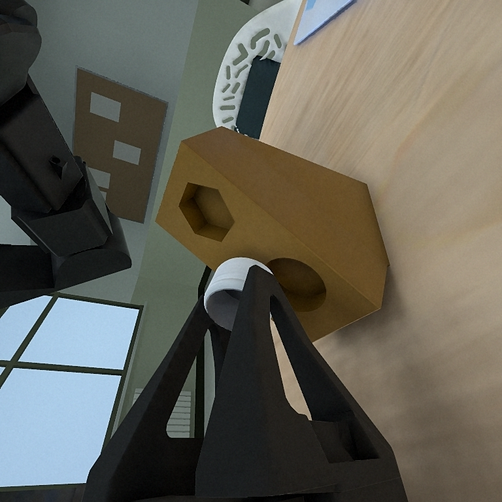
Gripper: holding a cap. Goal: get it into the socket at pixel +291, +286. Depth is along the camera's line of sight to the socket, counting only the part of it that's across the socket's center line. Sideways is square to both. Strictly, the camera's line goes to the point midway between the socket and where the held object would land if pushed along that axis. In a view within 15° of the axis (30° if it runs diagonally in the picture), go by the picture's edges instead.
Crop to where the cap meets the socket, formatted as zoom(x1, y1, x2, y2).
zoom(100, 140, 350, 390)
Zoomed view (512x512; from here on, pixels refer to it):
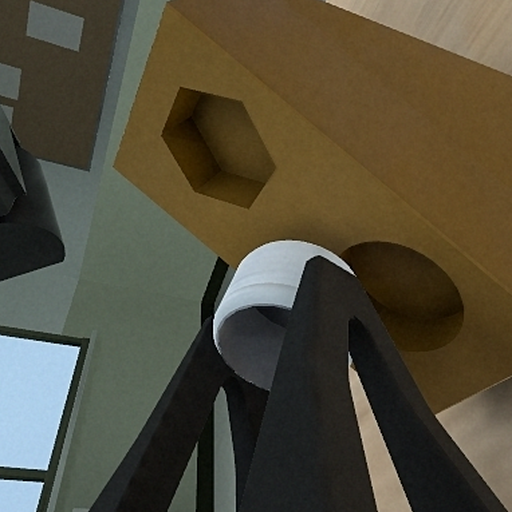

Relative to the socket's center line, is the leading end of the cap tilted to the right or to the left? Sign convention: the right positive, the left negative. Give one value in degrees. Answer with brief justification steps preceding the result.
Leading end at (300, 288)
20 mm back along its center line: (280, 346)
If it were straight, that would be at (259, 341)
The difference has a component of 20.8 px to the right
At about 4.45 px/mm, that's 20.8 / 4.45 = 4.7 mm
Its rear end leans asin(4.7 / 20) = 14° that way, so its leading end points to the left
Final answer: -14

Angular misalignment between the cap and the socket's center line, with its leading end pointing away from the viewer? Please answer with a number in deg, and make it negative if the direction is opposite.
7

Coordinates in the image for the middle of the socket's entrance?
(393, 299)

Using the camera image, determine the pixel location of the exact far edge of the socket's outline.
(365, 335)

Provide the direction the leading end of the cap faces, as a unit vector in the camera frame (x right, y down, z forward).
[0.21, -0.57, 0.80]

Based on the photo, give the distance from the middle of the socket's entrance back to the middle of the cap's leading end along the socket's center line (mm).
8.0

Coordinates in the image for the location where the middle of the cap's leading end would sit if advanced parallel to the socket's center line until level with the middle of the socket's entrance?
(314, 269)
